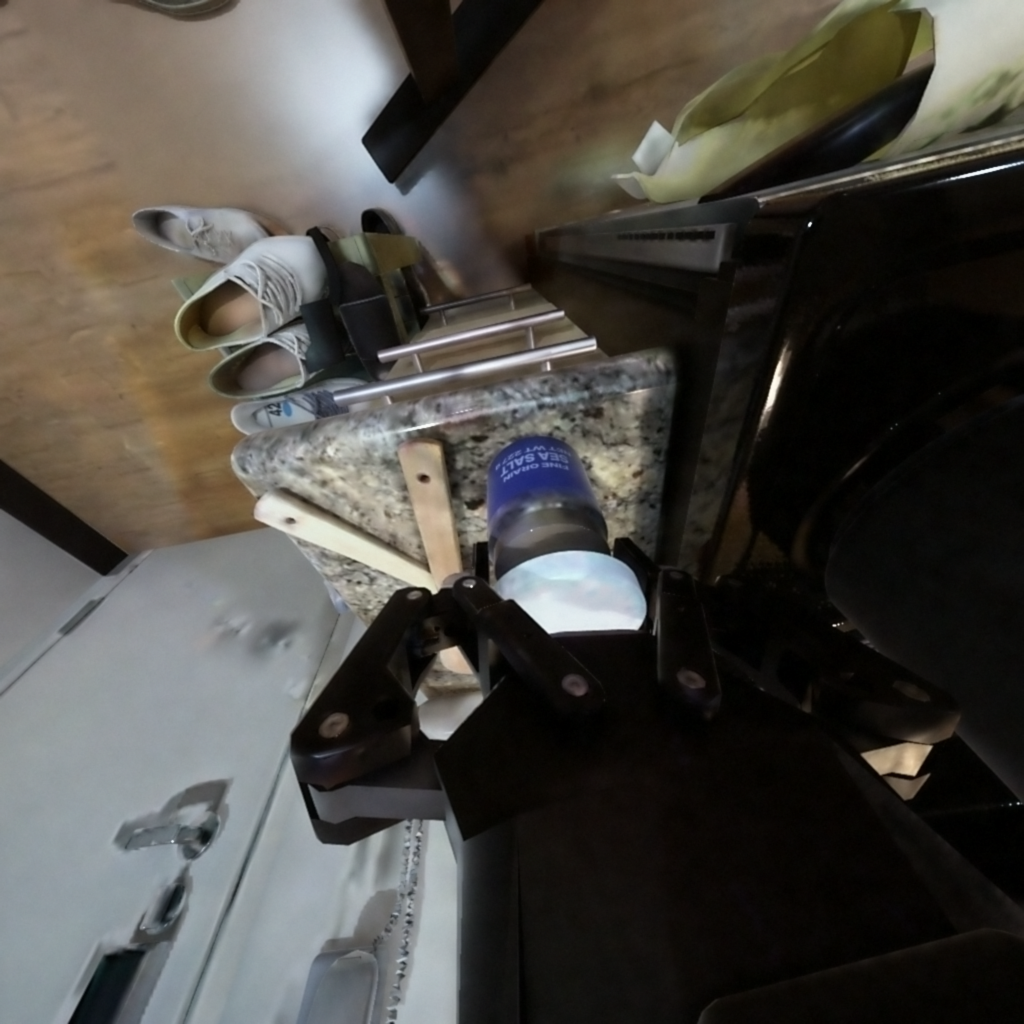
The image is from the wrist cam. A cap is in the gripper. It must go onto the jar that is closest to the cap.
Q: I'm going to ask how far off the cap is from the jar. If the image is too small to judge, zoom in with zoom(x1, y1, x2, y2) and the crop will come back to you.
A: zoom(470, 470, 720, 720)
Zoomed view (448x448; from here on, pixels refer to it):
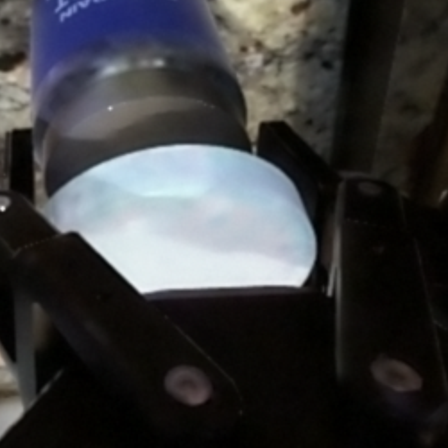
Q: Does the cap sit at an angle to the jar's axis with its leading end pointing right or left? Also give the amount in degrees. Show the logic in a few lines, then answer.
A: Leading end at [164, 237]
10 mm back along its center line: [172, 274]
If it were straight, that would be at [172, 274]
The difference has a component of 0.4 px left
At about 4.37 px/mm, that's 0.4 / 4.37 = 0.1 mm
Its rear end leans asin(0.1 / 10) = 1° that way, so its leading end points right
Final answer: Right, 1°
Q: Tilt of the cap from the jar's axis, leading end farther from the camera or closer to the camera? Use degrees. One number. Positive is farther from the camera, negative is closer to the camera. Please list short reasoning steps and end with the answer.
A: Leading end at [164, 237]
10 mm back along its center line: [172, 274]
If it were straight, that would be at [172, 274]
The difference has a component of 0.4 px farther from the camera
At about 2.39 px/mm, that's 0.4 / 2.39 = 0.2 mm
Its rear end leans asin(0.2 / 10) = 1° that way, so its leading end points closer to the camera
Final answer: -1
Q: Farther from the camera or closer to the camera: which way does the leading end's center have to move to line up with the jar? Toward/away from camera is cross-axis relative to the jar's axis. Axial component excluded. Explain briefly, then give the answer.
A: Leading end at [164, 237], jar at [149, 177]
Gap along the axis ≈ 22.7 mm
Pushed straight on, it lands at [148, 167]
Its miss has a component of 9.2 px closer to the camera
Scale that way ≈ 2.41 px/mm
Offset = 9.2 / 2.41 = 3.8 mm
Final answer: Farther
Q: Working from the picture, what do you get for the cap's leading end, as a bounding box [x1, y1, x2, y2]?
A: [29, 144, 300, 307]
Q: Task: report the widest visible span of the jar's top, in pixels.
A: 214 px
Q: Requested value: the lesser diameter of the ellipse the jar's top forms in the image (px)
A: 140 px
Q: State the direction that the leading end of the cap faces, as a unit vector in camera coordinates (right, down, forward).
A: [-0.07, -0.64, 0.76]
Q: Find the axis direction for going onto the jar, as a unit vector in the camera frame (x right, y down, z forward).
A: [-0.07, -0.63, 0.77]
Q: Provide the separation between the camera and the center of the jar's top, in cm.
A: 16.8 cm
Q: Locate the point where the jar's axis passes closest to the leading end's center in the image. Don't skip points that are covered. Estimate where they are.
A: [164, 247]
